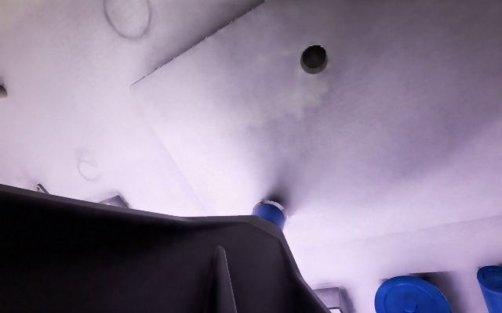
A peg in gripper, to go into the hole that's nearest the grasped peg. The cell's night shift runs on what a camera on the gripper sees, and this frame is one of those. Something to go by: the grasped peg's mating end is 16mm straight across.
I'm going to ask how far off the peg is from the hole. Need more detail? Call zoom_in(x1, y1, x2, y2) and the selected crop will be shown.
zoom_in(230, 160, 330, 260)
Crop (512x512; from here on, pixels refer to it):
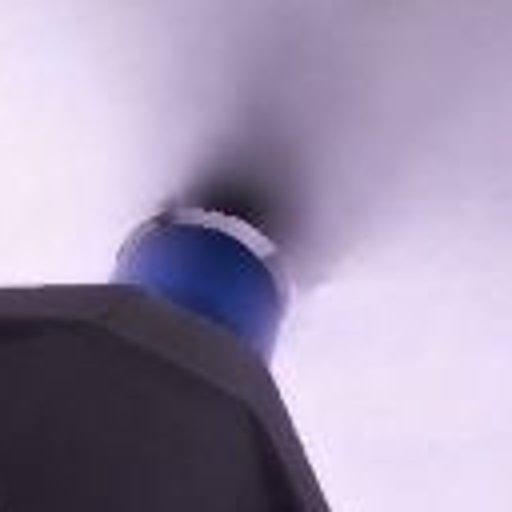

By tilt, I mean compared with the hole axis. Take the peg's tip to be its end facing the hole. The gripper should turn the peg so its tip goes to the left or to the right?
So the tip goes to the left.

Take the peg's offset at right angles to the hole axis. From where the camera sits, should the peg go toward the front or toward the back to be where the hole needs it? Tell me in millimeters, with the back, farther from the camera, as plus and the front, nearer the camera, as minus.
+1.9 mm

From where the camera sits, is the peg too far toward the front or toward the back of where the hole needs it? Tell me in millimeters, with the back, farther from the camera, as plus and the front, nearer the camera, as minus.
-1.9 mm

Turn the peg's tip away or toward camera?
toward

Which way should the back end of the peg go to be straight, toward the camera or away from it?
Away from the camera, by 16°.
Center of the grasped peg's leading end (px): (194, 304)
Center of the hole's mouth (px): (202, 283)
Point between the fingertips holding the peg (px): (116, 417)
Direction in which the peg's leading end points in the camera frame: [0.24, -0.18, 0.95]
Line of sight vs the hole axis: 41°
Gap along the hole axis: 5.3 mm
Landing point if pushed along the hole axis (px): (203, 267)
